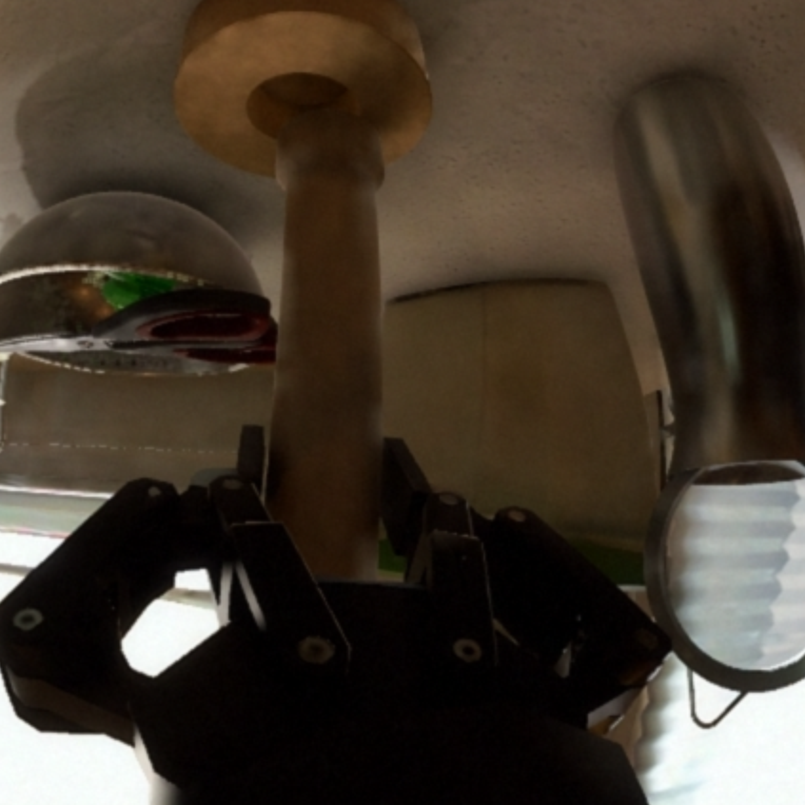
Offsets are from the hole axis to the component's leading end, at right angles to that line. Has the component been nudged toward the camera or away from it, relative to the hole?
Away from it

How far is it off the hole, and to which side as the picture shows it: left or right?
9.8 mm to the right

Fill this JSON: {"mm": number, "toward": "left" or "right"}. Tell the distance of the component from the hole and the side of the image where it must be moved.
{"mm": 9.8, "toward": "left"}

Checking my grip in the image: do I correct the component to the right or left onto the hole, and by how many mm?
Left, 9.8 mm
